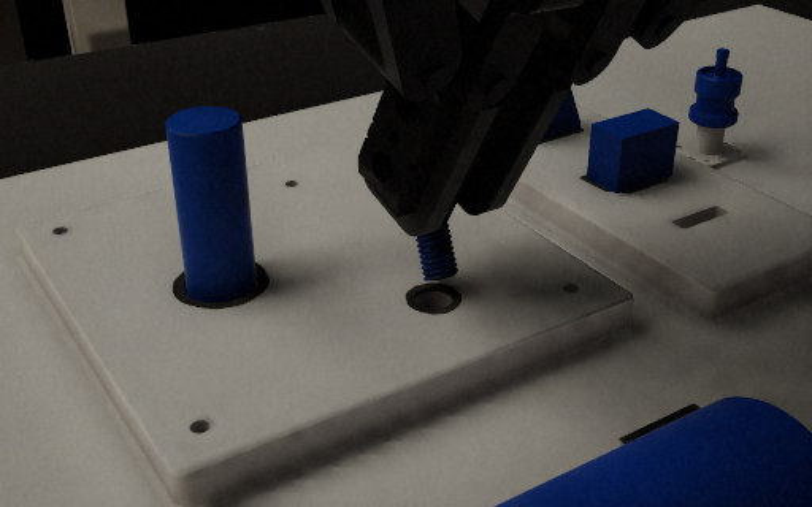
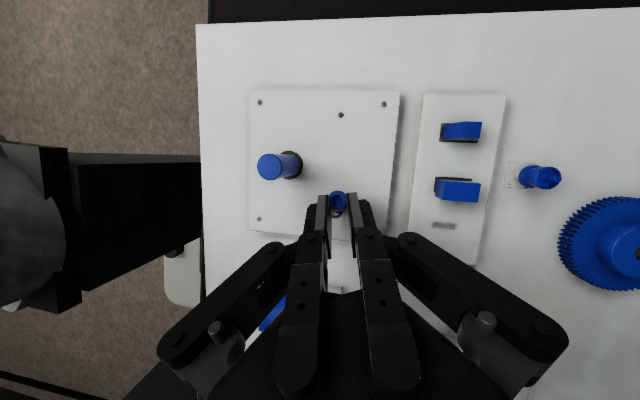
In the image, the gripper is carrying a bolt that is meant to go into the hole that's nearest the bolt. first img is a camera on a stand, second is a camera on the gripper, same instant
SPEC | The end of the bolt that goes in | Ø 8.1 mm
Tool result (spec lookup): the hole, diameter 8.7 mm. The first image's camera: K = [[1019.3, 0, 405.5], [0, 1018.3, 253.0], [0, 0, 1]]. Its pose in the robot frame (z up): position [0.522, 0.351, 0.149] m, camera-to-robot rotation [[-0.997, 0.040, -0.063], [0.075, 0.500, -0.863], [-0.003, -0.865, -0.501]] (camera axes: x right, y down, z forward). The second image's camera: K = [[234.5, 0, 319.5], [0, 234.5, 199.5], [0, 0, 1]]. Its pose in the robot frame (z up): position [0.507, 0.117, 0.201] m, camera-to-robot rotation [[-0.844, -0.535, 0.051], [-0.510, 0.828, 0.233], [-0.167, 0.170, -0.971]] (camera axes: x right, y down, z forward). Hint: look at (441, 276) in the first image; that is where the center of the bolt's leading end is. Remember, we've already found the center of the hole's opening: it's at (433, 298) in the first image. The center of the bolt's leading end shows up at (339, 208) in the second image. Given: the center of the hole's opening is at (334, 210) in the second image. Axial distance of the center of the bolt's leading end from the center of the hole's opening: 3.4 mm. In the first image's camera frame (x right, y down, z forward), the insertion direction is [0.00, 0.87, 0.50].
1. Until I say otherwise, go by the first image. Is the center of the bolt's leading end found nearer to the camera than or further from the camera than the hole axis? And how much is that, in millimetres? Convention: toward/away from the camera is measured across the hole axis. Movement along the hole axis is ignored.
further, 3.9 mm
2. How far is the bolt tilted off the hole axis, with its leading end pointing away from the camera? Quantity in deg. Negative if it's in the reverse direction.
-19
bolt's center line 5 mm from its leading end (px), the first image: (436, 254)
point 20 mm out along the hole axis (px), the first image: (434, 219)
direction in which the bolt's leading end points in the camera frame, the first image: [0.20, 0.96, 0.17]
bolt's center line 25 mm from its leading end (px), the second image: (337, 201)
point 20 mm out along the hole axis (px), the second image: (331, 216)
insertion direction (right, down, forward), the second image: [0.17, -0.17, 0.97]
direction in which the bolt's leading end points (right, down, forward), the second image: [0.12, 0.22, 0.97]
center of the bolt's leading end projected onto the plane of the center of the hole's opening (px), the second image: (339, 207)
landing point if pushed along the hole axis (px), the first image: (440, 288)
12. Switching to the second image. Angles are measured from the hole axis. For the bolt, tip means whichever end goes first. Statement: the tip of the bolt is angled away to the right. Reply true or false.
false
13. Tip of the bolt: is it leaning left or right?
Left.
